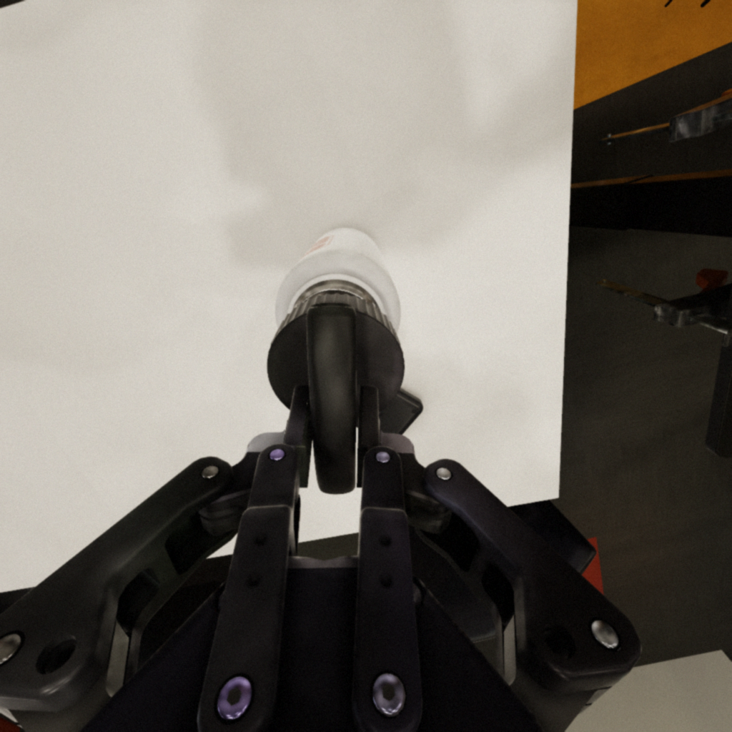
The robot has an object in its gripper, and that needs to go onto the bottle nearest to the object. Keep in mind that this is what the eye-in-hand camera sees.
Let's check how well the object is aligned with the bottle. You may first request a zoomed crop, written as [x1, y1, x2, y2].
[240, 230, 500, 490]
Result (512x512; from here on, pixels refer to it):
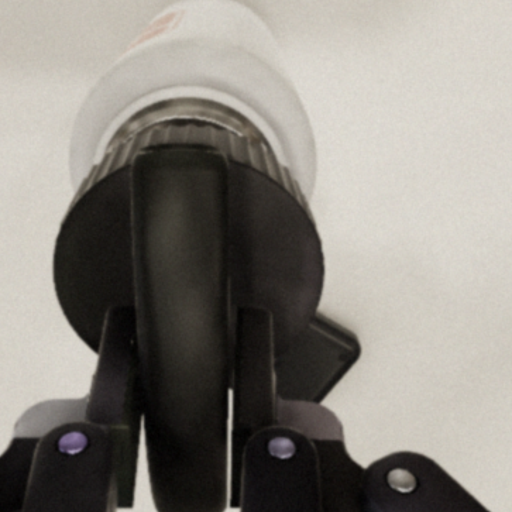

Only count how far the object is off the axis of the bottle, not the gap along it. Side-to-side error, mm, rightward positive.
3 mm

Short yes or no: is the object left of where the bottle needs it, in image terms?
No

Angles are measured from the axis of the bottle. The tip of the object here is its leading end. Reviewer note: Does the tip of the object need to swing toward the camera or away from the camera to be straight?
The tip needs to swing 4° away from the camera.

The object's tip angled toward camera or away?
toward

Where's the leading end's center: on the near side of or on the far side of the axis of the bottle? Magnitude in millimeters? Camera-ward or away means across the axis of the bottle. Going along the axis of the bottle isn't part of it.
0 mm

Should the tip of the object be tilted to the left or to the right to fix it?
The tip should be tilted to the right.

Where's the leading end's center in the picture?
(192, 240)

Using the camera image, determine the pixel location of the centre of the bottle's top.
(187, 204)

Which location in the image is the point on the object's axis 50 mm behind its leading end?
(187, 349)

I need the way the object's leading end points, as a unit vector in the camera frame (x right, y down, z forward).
[-0.05, -0.51, 0.86]

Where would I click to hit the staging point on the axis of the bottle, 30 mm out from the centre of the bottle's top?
(181, 243)

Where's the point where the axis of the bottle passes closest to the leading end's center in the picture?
(182, 238)

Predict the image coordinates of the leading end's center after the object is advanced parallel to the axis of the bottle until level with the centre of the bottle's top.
(196, 206)
